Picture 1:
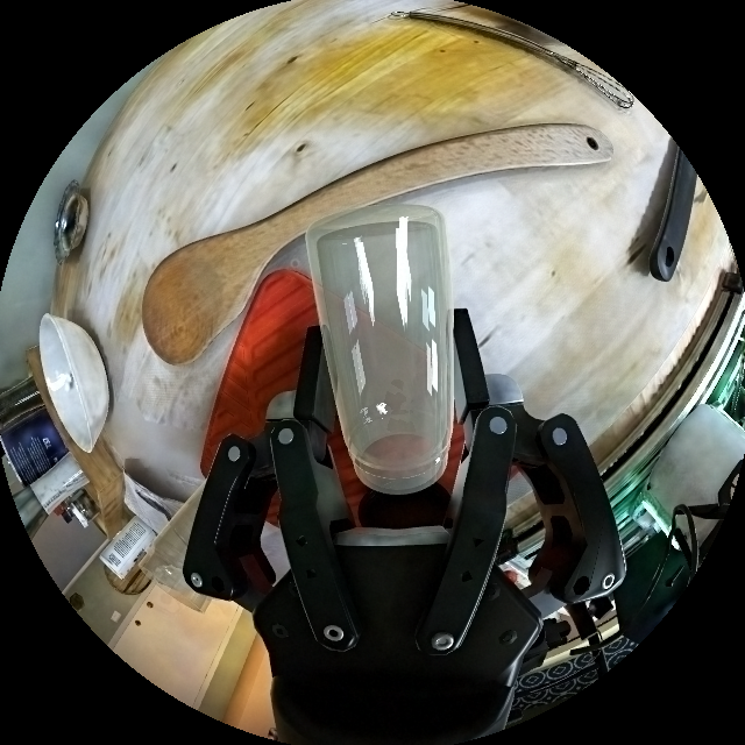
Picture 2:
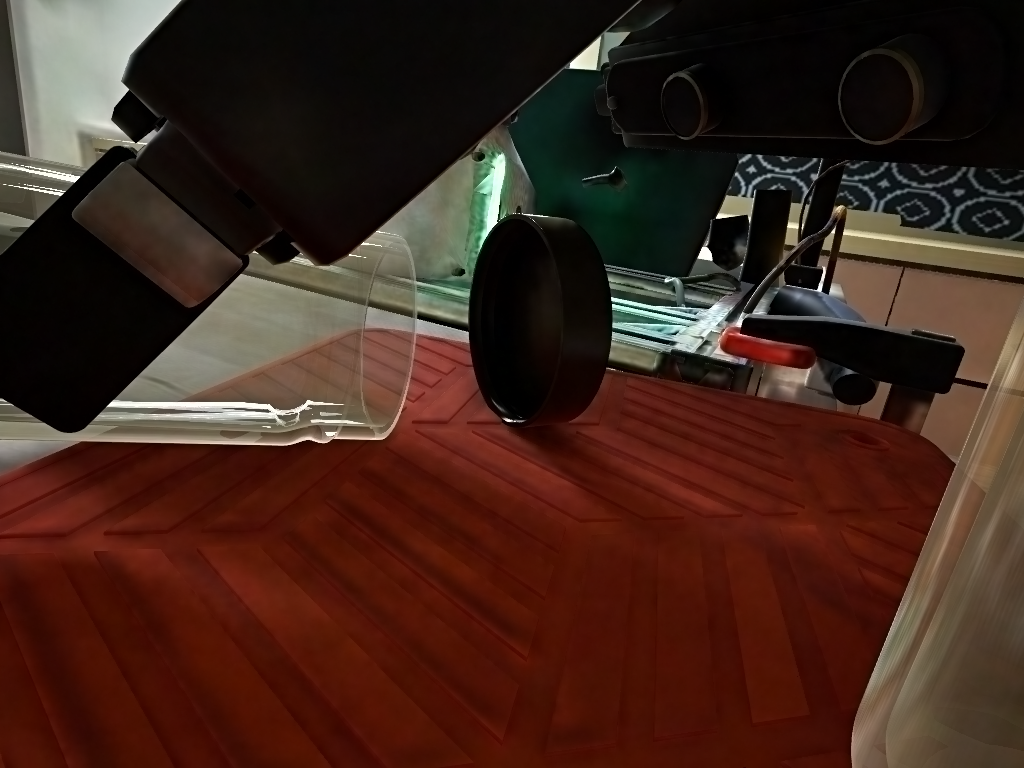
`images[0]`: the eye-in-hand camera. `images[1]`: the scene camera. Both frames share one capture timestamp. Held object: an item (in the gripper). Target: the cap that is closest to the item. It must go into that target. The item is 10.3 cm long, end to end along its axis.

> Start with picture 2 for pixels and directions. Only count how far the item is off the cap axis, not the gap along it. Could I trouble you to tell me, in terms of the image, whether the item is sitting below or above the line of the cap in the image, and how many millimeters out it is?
Below, 3 mm
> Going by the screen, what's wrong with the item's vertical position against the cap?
It's low
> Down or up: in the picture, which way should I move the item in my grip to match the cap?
up
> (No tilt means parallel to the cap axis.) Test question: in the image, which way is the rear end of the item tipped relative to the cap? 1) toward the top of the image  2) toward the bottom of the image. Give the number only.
1
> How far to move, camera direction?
1 mm toward the camera.
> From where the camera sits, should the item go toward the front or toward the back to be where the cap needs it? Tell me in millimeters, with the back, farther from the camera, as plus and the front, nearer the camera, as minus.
-1 mm
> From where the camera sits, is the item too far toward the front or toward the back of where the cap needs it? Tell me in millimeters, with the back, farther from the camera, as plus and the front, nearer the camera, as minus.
+1 mm
